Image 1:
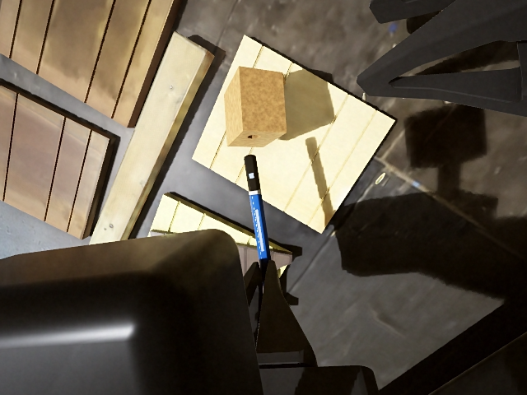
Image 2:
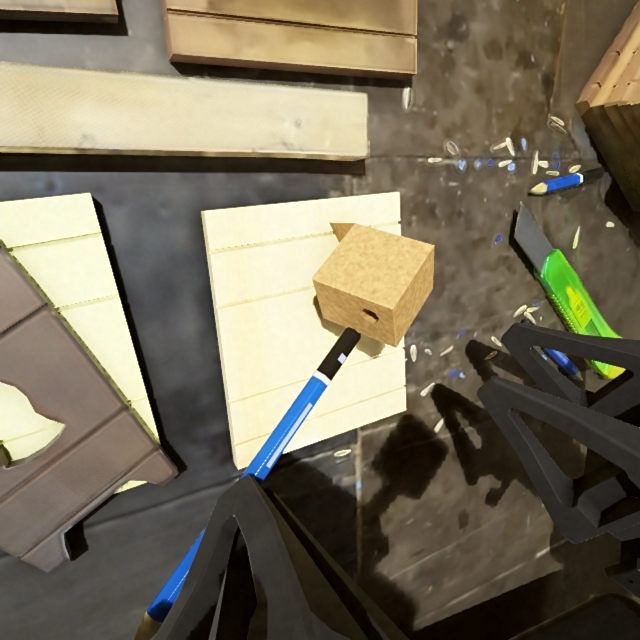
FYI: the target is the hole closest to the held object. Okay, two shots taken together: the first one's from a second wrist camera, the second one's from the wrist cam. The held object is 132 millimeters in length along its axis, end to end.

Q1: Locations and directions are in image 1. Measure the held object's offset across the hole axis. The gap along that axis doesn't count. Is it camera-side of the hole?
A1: Yes.
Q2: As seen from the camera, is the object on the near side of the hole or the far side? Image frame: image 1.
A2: near
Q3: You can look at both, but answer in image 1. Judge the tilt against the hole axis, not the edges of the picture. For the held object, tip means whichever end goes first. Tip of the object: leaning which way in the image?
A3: Left
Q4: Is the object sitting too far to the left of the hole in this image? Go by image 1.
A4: Yes
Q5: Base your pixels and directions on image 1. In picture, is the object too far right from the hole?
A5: No
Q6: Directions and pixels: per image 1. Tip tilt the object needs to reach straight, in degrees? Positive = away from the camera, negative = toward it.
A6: +5°
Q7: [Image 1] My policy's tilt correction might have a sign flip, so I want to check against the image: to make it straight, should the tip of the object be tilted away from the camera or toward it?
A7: The tip should be tilted away from the camera.
